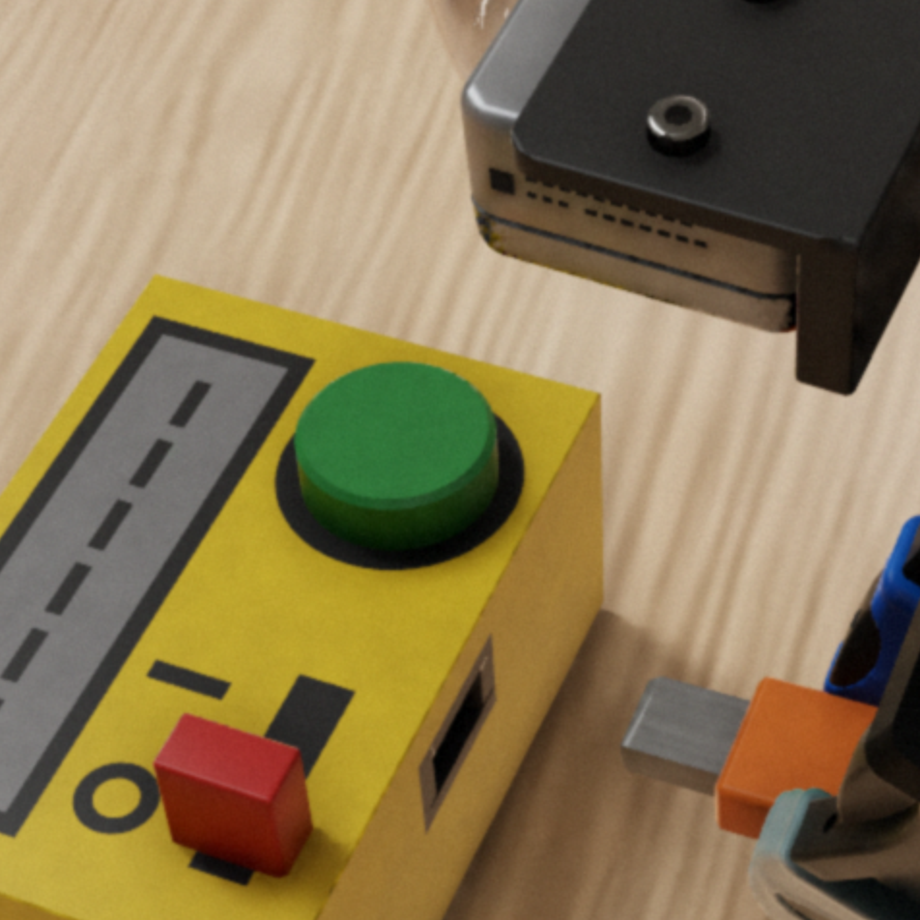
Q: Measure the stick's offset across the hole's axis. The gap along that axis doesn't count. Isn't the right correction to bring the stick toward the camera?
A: Yes
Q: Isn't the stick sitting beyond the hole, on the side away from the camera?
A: Yes
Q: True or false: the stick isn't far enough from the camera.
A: False
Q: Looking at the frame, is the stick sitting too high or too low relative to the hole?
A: Too high
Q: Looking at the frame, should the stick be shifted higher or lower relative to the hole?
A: Lower
